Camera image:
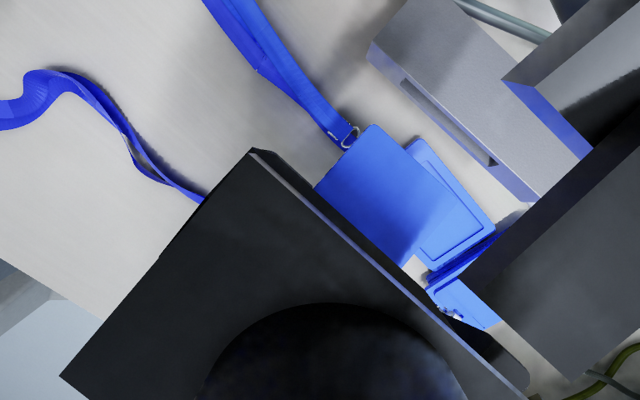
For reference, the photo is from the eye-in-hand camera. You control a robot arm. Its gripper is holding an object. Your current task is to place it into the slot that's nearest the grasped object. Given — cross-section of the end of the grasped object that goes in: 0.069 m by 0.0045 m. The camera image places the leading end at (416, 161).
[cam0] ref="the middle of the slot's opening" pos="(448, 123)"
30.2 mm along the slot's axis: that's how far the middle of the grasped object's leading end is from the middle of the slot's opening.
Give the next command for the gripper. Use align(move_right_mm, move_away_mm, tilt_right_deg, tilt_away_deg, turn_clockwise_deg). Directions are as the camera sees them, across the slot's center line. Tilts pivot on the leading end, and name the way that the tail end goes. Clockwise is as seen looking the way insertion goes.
align(-0.6, 1.6, 0, 0, -1)

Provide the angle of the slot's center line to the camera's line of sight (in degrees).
61.7°

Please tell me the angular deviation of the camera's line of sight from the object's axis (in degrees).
70.2°

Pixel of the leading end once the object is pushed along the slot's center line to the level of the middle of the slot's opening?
(449, 123)
